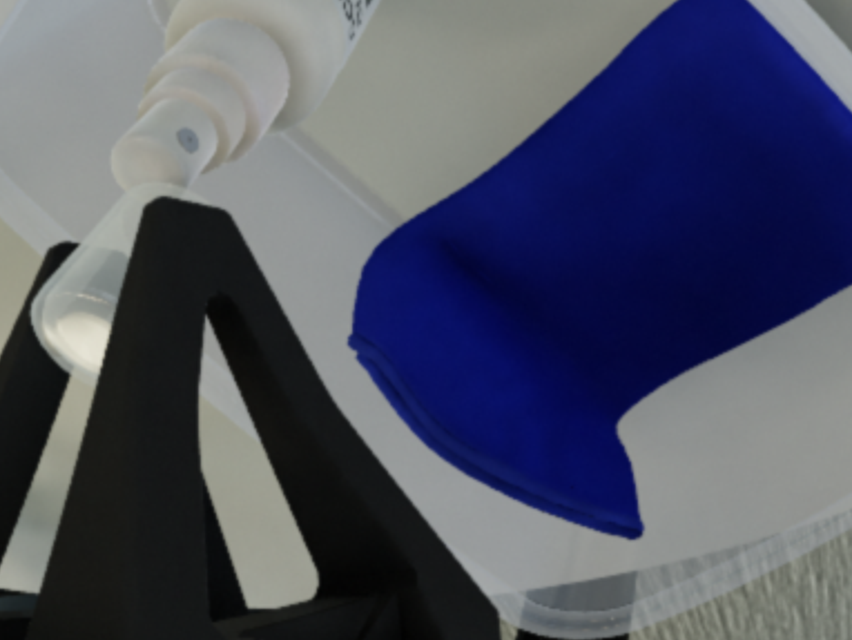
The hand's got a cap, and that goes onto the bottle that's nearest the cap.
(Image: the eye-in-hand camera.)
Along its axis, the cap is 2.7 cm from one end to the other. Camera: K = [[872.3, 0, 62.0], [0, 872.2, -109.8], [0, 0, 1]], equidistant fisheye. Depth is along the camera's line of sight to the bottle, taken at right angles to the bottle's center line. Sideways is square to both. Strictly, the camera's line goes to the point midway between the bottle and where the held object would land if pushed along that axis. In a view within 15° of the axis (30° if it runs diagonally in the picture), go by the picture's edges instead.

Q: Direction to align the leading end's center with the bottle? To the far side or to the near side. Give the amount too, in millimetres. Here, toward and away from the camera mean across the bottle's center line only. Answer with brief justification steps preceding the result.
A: Leading end at (176, 235), bottle at (146, 173)
Gap along the axis ≈ 2.4 mm
Pushed straight on, it lands at (183, 226)
Its miss has a component of 19.2 px to the far side
Scale that way ≈ 4.6 px/mm
Offset = 19.2 / 4.6 = 4.2 mm
=> near side, 4.2 mm

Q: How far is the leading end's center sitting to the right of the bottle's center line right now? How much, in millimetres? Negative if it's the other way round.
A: 10.2

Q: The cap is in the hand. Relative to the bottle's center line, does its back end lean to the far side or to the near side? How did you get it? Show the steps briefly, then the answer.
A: Leading end at (176, 235)
20 mm back along its center line: (115, 315)
If it were straight, that would be at (118, 310)
The difference has a component of 5.6 px to the far side
At about 4.46 px/mm, that's 5.6 / 4.46 = 1.3 mm
Its back end leans asin(1.3 / 20) = 4° that way, so its leading end points to the near side
=> far side

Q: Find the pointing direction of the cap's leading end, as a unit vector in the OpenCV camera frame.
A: [0.53, -0.30, 0.79]

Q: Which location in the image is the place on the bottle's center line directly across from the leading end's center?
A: (139, 180)
